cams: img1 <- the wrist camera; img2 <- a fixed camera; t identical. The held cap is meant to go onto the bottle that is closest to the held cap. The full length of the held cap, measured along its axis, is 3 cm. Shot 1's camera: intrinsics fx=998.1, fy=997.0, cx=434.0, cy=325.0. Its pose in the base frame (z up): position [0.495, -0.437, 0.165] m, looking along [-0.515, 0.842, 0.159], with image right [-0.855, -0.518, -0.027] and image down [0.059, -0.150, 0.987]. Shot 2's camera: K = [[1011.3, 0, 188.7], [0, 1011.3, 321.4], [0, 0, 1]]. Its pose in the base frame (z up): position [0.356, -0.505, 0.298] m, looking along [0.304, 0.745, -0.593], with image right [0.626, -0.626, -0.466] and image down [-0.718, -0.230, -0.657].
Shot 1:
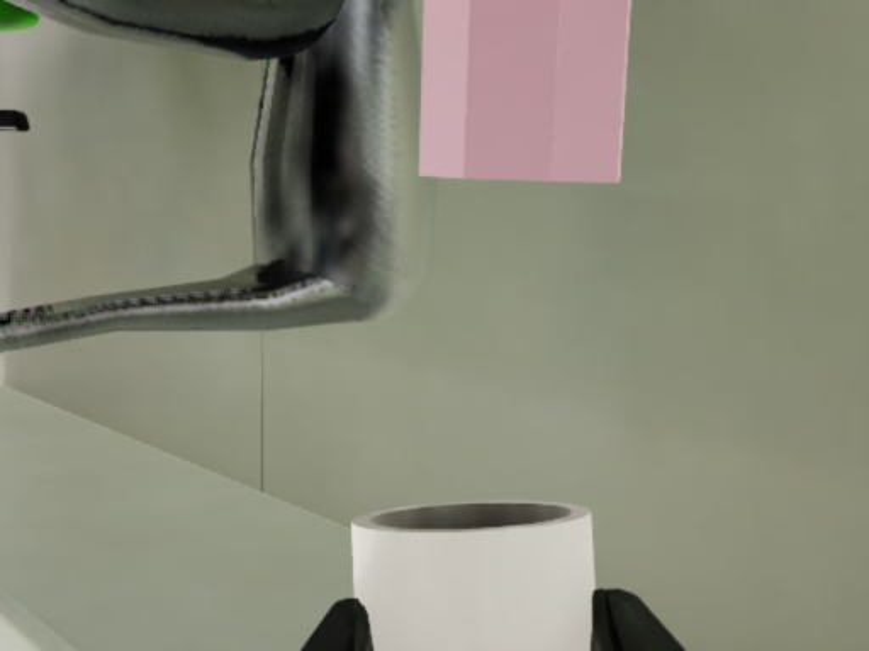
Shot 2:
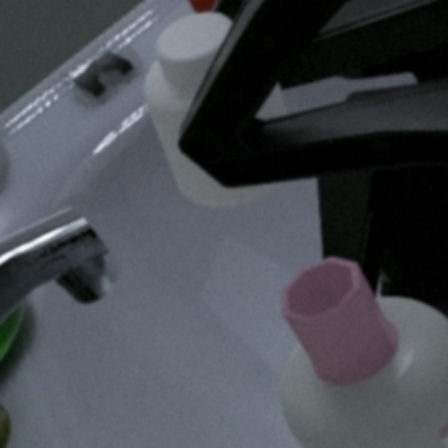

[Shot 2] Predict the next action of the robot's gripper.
Swing the held cap's tail end 9 degrees left and 10 degrees to the far side, pivoting on its leading end. Move the held cap 2.0 mm right and 4.9 mm to the near side. Then slide it straight on.
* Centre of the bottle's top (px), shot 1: [521, 179]
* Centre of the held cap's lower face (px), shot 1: [470, 514]
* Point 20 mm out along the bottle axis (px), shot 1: [513, 396]
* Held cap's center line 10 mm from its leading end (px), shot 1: [475, 617]
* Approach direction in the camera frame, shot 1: [0.03, -0.99, -0.16]
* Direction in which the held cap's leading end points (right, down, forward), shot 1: [-0.05, -1.00, 0.07]
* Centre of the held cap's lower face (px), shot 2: [235, 163]
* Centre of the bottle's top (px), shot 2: [319, 288]
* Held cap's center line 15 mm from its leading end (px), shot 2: [215, 102]
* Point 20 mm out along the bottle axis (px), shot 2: [280, 219]
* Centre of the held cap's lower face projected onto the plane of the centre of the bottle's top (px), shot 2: [304, 281]
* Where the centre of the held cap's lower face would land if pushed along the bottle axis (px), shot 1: [482, 177]
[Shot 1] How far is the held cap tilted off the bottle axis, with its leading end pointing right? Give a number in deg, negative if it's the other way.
-5
